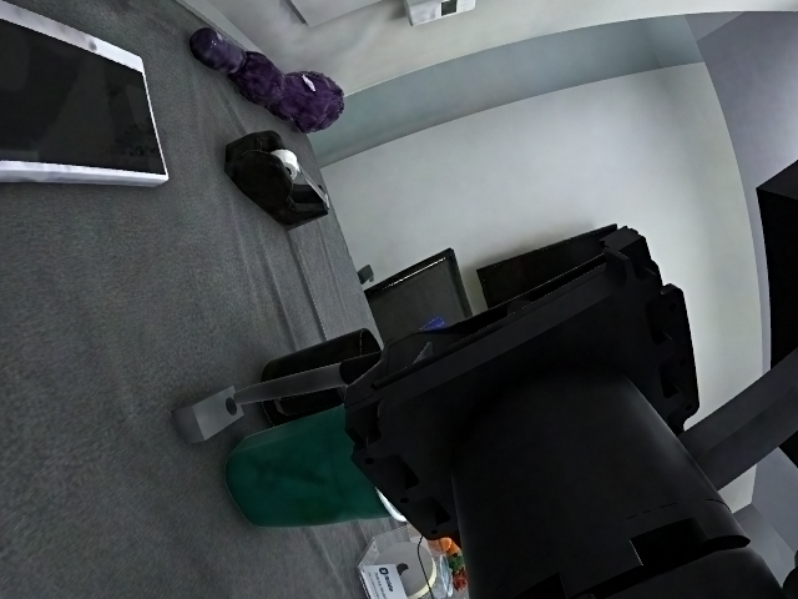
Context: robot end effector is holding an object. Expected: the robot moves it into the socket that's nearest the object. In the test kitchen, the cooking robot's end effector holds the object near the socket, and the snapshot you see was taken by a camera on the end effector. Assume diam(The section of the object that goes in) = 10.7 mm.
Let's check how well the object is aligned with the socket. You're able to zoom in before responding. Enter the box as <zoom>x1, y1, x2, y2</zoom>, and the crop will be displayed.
<zoom>180, 330, 310, 460</zoom>
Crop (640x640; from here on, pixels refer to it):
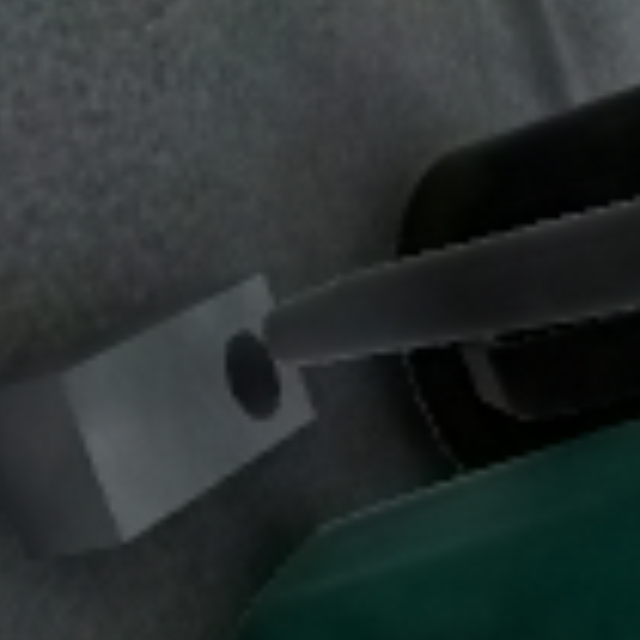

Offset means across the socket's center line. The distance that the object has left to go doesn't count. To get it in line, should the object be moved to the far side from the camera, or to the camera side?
To the far side from the camera, 4.2 mm.

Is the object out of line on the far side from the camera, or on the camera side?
On the camera side, 4.2 mm.

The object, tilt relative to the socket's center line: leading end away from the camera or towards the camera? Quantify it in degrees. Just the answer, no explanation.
Away, 21 degrees

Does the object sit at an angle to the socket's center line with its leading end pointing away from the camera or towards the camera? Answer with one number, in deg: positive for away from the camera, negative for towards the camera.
21
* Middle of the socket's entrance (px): (252, 375)
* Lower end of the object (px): (283, 335)
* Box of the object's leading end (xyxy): [257, 305, 308, 367]
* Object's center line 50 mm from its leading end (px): (496, 278)
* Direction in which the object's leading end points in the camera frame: [-0.81, 0.31, 0.50]
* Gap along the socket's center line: 10.3 mm
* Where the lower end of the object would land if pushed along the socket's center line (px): (229, 350)
